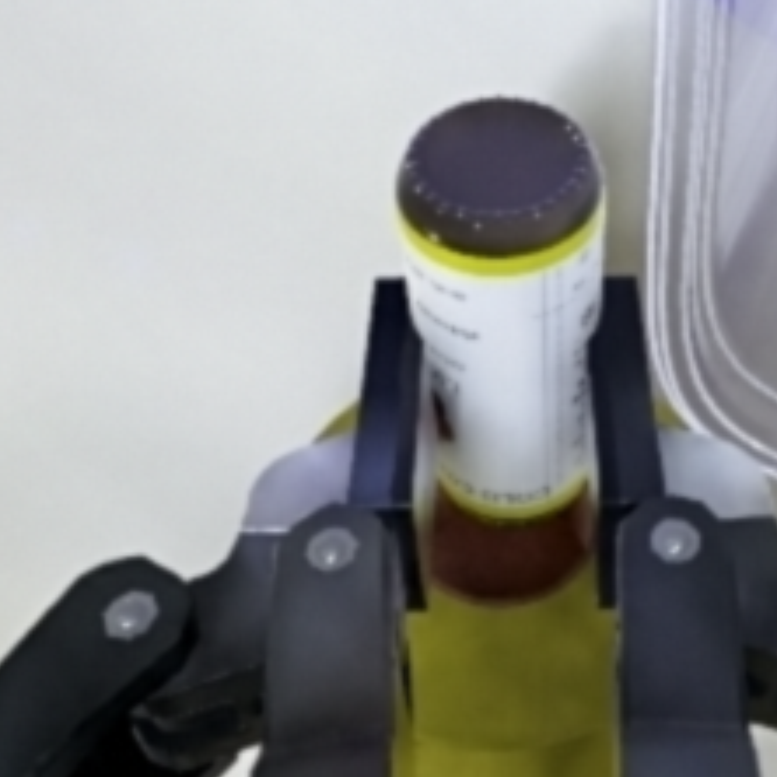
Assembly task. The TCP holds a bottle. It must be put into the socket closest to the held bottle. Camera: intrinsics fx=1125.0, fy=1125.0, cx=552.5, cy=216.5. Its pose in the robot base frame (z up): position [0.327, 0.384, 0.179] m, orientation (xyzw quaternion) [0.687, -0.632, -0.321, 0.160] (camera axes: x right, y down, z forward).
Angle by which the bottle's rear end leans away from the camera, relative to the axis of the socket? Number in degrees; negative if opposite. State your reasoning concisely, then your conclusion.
Leading end at (515, 483)
50 mm back along its center line: (504, 273)
If it were straight, that would be at (505, 243)
The difference has a component of 27.7 px closer to the camera
At about 5.3 px/mm, that's 27.7 / 5.3 = 5.2 mm
Its rear end leans asin(5.2 / 50) = 6° that way, so its leading end points farther from the camera
So: -6
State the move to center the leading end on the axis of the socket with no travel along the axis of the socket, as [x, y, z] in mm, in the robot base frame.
[0.0, 3.0, -1.4]
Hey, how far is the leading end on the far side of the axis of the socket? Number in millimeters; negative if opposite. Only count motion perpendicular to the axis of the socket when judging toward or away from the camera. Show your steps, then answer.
Leading end at (515, 483), socket at (502, 518)
Gap along the axis ≈ 12.1 mm
Pushed straight in, it lands at (517, 529)
Its miss has a component of 11.7 px closer to the camera
Scale that way ≈ 5.18 px/mm
Offset = 11.7 / 5.18 = 2.3 mm
So: -2.3
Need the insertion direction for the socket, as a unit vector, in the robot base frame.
[-1.00, 0.00, 0.00]
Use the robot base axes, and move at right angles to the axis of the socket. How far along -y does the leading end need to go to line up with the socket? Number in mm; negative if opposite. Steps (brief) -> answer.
Move right ≈ -2.4 mm, along [0.00, -0.95, -0.31]
Move farther from the camera ≈ 2.3 mm, along [0.00, 0.31, -0.95]
y: -2.4 × -0.95 + 2.3 × 0.31 = 3.0 mm
So: -3.0
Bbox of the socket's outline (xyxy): [411, 446, 592, 599]
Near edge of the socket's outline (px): (506, 599)
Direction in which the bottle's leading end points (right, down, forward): [0.00, 0.69, 0.72]
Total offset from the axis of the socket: 3.3 mm
